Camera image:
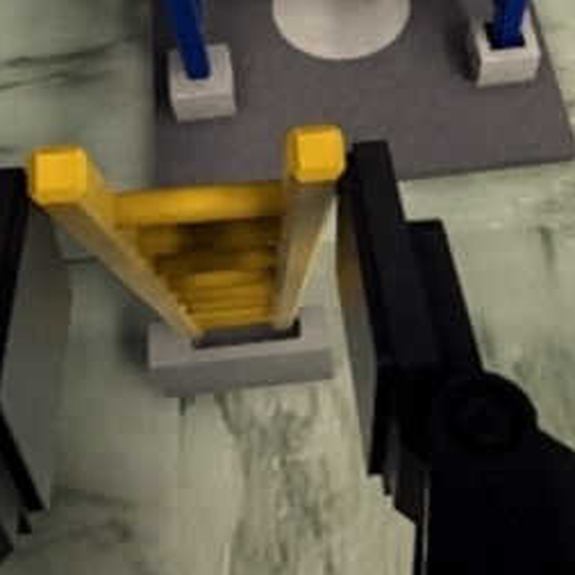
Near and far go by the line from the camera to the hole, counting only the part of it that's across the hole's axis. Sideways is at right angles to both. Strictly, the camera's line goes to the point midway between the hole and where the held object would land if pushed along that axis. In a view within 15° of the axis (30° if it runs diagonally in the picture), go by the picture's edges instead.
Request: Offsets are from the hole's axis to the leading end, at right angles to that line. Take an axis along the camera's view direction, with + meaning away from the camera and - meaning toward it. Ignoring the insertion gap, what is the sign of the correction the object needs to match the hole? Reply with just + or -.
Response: -
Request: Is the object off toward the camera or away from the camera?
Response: away from the camera
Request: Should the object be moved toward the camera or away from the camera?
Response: toward the camera
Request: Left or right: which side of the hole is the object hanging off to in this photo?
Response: left
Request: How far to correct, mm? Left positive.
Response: -2.0 mm
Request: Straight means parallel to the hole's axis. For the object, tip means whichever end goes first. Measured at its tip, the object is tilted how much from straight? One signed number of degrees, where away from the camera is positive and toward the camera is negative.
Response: +16°
